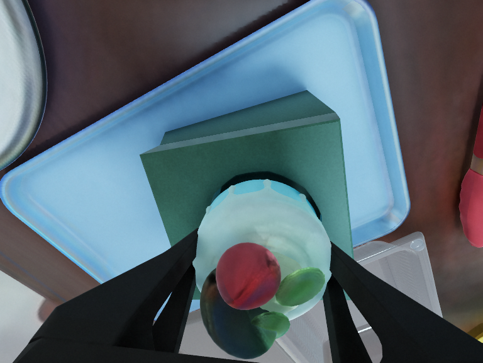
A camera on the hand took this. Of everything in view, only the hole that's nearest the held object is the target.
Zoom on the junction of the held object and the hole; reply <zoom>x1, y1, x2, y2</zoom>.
<zoom>160, 103, 420, 363</zoom>
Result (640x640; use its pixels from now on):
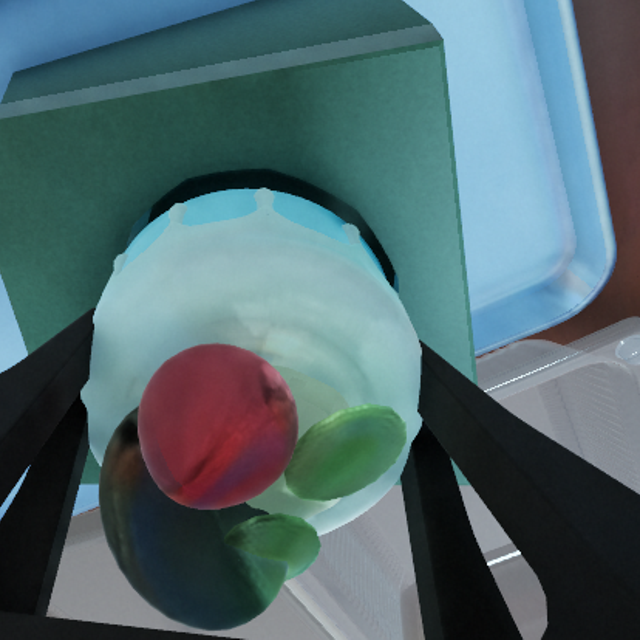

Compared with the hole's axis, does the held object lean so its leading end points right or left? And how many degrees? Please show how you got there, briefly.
Leading end at x=247, y=322
50 mm back along its center line: x=250, y=482
If it were straight, that would be at x=198, y=484
The difference has a component of 49.7 px right
At about 6.19 px/mm, that's 49.7 / 6.19 = 8.0 mm
Its back end leans asin(8.0 / 50) = 9° that way, so its leading end points left
Final answer: Left, 9°

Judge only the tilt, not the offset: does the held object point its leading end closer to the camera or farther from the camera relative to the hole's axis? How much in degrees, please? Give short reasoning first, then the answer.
Leading end at x=247, y=322
50 mm back along its center line: x=250, y=482
If it were straight, that would be at x=198, y=484
The difference has a component of 16.8 px closer to the camera
At about 4.58 px/mm, that's 16.8 / 4.58 = 3.7 mm
Its back end leans asin(3.7 / 50) = 4° that way, so its leading end points farther from the camera
Final answer: Farther, 4°
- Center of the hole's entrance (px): x=253, y=302
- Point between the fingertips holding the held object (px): x=251, y=348
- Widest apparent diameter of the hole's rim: 284 px
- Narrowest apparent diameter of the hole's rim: 241 px
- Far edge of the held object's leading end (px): x=214, y=436
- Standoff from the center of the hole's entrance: 8.8 mm
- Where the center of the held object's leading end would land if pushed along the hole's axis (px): x=253, y=303
